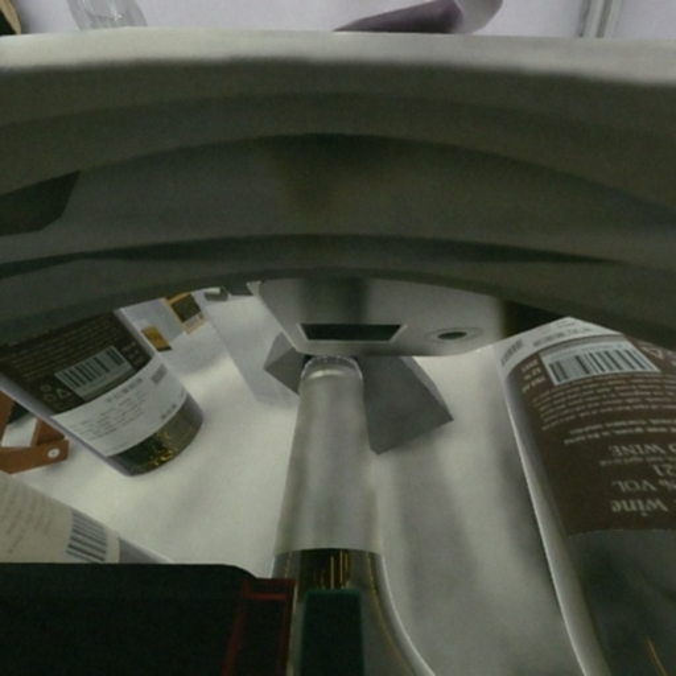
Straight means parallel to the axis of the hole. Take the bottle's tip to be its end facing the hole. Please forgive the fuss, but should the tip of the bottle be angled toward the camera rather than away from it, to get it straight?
No

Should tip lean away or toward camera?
away
